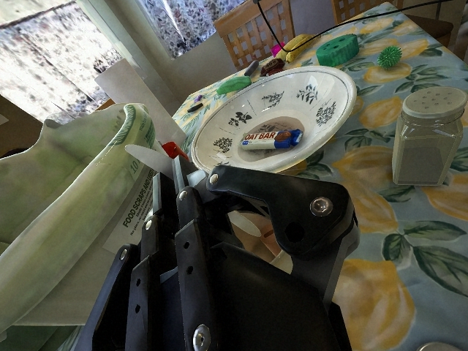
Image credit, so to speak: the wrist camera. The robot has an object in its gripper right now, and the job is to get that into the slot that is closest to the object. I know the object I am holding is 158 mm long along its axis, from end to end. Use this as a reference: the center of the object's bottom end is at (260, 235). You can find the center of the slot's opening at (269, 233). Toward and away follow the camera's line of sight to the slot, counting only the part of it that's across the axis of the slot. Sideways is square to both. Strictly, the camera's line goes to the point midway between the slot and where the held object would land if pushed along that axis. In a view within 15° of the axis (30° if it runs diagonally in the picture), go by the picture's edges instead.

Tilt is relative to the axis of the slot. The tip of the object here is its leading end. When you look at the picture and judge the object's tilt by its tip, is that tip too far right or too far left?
The tip is too far right.
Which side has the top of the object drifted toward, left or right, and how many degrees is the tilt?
Left, 8°
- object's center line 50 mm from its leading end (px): (234, 216)
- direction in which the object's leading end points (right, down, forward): [0.58, 0.55, 0.59]
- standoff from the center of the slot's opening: 4.4 mm
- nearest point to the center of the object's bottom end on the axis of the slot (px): (267, 231)
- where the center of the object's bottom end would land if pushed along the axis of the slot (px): (262, 237)
